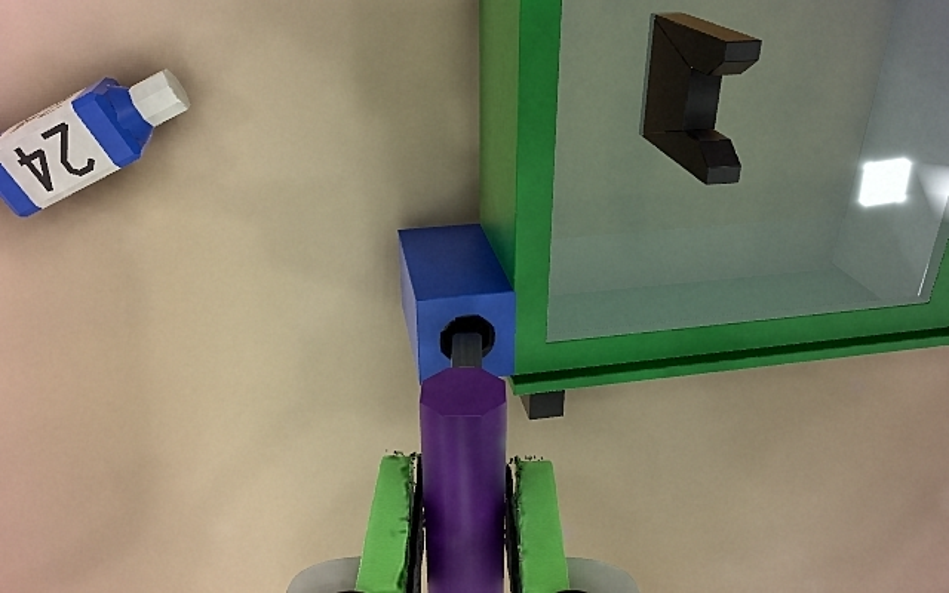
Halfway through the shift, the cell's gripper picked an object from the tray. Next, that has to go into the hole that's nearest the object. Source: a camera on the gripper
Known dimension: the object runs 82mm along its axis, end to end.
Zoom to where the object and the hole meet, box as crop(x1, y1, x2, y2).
crop(420, 260, 570, 410)
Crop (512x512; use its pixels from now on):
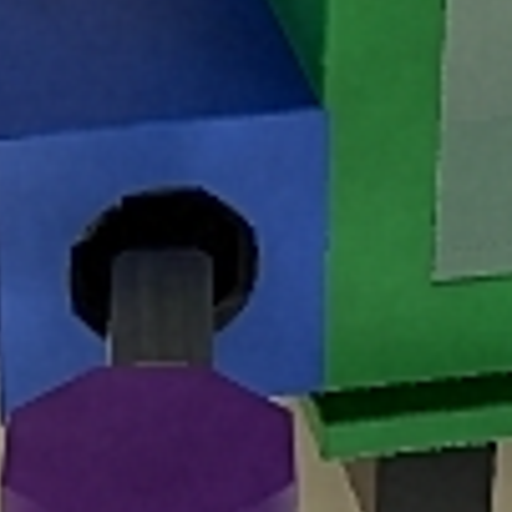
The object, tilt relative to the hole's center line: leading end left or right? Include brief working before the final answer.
Leading end at [163, 279]
30 mm back along its center line: [160, 490]
If it were straight, that would be at [237, 492]
The difference has a component of 71.9 px left
At about 13.95 px/mm, that's 71.9 / 13.95 = 5.2 mm
Its rear end leans asin(5.2 / 30) = 10° that way, so its leading end points right
Answer: Right
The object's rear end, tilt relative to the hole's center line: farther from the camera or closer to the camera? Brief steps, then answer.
Leading end at [163, 279]
30 mm back along its center line: [160, 490]
If it were straight, that would be at [237, 492]
The difference has a component of 22.1 px closer to the camera
At about 11.06 px/mm, that's 22.1 / 11.06 = 2.0 mm
Its rear end leans asin(2.0 / 30) = 4° that way, so its leading end points farther from the camera
Answer: Closer
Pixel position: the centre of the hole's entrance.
[163, 271]
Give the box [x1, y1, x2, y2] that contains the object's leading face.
[119, 241, 205, 315]
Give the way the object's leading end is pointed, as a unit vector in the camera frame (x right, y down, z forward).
[0.00, -0.46, 0.89]
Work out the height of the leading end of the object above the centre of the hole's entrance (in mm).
1.0 mm
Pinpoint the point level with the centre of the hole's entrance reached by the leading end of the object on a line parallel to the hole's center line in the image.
[160, 273]
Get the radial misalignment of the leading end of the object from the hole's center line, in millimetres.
0.3 mm
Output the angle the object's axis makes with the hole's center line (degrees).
11°
